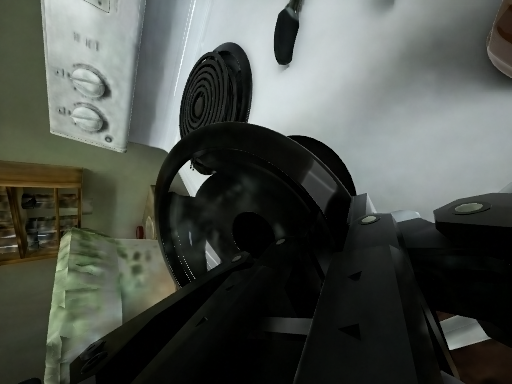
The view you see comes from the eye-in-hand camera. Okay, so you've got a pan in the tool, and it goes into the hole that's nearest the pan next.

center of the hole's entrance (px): [281, 207]
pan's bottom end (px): [253, 235]
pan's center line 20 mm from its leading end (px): [240, 245]
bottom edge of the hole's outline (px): [291, 281]
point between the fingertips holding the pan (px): [345, 219]
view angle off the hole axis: 39°
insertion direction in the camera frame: [0.73, 0.03, 0.68]
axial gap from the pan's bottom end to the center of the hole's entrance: 64.8 mm
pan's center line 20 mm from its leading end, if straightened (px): [235, 238]
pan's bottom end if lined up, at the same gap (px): [241, 208]
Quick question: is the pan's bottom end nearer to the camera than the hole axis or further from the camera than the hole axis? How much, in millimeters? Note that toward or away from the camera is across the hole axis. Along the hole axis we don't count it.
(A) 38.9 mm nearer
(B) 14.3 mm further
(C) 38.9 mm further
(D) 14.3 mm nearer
D
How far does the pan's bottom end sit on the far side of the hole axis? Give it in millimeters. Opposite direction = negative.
-14.3
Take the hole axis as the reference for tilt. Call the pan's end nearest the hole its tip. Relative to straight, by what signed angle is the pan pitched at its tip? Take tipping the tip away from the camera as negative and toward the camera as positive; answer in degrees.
-13°
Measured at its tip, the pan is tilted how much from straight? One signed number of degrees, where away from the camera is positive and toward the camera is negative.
+13°
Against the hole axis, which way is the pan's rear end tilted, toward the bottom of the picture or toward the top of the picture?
down
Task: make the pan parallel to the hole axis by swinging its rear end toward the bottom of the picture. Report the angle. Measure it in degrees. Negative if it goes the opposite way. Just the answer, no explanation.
-17
